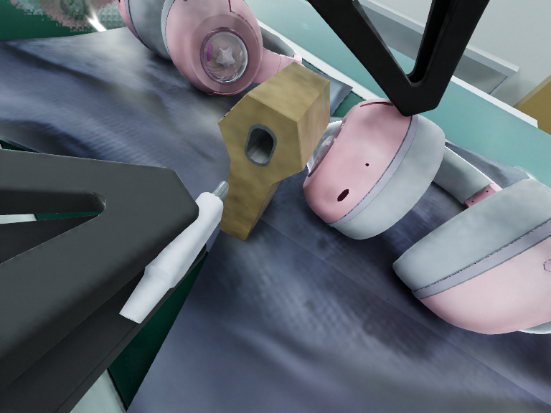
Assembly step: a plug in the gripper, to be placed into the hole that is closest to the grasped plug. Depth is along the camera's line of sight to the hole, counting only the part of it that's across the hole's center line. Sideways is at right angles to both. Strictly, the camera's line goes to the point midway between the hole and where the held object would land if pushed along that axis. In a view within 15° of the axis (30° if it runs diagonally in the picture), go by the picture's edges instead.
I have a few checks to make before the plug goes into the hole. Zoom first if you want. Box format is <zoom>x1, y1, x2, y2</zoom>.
<zoom>60, 110, 330, 380</zoom>
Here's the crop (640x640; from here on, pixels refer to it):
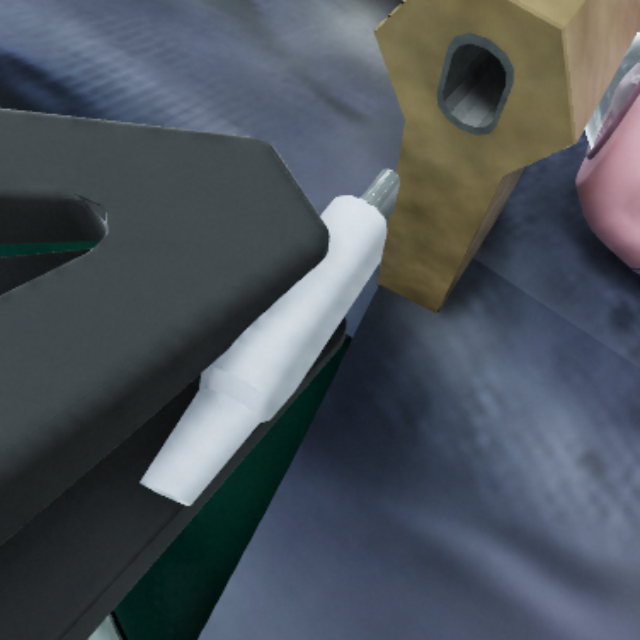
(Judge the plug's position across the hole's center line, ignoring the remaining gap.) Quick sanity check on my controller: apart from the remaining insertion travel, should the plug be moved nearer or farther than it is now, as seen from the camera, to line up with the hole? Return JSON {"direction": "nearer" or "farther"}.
{"direction": "farther"}
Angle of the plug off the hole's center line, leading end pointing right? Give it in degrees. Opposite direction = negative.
-4
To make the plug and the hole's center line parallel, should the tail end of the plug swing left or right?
left
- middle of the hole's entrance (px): (473, 88)
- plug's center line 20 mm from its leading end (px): (285, 331)
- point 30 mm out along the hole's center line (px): (364, 208)
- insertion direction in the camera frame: [0.39, -0.67, 0.64]
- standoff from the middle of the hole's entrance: 2.83 cm
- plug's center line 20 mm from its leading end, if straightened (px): (269, 325)
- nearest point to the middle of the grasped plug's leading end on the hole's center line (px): (372, 199)
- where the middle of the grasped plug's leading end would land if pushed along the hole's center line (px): (487, 80)
